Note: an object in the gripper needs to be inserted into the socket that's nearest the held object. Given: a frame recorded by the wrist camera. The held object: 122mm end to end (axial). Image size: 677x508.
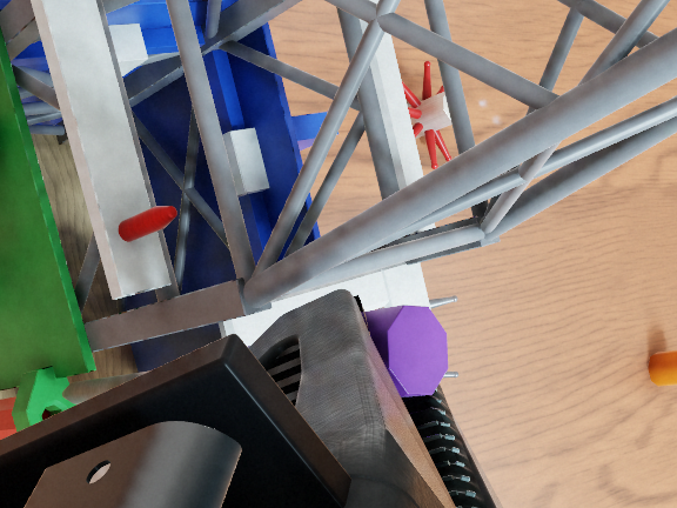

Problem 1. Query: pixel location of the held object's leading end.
[65, 394]
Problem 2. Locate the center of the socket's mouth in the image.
[55, 416]
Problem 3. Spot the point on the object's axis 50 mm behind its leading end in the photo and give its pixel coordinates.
[170, 381]
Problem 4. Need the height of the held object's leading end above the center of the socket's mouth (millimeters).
8 mm
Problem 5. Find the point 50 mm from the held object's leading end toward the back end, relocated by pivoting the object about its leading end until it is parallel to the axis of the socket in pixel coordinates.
[168, 376]
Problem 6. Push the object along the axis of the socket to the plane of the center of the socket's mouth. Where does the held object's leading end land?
[52, 396]
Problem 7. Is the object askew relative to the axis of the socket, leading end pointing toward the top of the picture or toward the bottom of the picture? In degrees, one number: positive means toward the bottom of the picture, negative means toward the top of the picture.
-1
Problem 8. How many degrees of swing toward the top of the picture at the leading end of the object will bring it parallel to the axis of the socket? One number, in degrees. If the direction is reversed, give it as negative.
-1
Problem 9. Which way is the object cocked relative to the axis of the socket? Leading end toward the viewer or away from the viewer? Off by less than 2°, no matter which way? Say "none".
none
